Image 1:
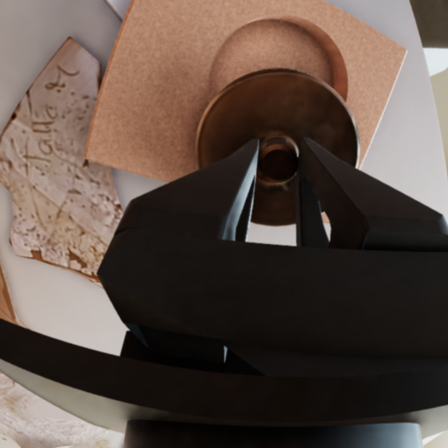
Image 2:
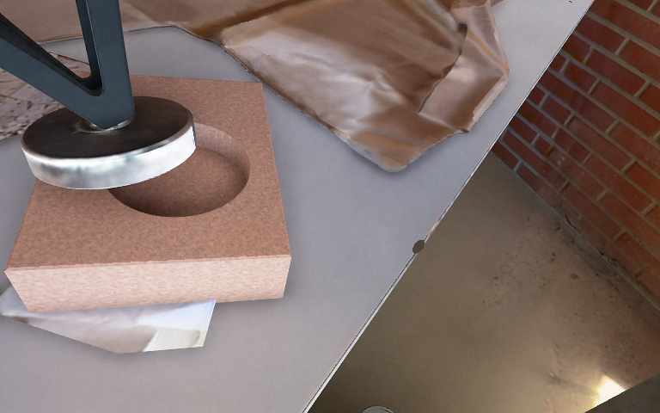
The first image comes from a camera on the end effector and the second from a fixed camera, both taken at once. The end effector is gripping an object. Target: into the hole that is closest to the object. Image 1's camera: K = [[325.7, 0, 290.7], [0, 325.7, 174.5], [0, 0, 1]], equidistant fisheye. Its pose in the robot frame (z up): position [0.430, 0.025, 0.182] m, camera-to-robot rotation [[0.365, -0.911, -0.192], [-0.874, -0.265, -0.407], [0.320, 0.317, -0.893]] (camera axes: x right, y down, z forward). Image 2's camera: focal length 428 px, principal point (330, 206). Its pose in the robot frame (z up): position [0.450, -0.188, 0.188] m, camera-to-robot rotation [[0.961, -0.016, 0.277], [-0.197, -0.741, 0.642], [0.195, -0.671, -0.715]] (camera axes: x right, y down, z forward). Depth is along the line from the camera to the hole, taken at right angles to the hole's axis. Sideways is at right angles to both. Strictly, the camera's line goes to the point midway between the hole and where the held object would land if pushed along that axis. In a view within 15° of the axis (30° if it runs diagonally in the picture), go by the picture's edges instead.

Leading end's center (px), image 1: (277, 145)
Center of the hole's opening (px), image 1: (282, 87)
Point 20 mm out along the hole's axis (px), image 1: (296, 90)
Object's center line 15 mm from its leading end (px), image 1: (278, 155)
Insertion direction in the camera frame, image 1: [-0.32, -0.32, 0.89]
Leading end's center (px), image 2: (119, 151)
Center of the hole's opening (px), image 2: (179, 164)
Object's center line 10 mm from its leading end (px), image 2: (113, 130)
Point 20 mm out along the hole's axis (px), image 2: (176, 132)
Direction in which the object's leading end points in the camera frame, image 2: [-0.02, 0.83, 0.56]
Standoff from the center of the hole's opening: 11.5 mm
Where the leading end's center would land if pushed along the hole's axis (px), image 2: (123, 169)
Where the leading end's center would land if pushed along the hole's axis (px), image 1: (271, 139)
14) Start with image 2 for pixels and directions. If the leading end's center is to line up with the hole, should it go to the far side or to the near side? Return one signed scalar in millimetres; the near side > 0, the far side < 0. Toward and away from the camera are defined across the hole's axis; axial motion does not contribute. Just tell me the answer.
-0.3
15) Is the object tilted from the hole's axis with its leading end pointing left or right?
Right
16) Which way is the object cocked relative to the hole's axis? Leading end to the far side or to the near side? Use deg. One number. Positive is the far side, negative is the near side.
-15
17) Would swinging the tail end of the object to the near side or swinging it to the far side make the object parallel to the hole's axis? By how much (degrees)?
15° to the near side
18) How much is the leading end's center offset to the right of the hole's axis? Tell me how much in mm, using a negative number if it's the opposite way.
-25.5
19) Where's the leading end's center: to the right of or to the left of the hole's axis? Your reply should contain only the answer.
Left
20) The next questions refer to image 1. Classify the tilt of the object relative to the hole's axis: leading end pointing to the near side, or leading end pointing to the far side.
Far side
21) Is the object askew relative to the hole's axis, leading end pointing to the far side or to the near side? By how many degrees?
14° to the far side
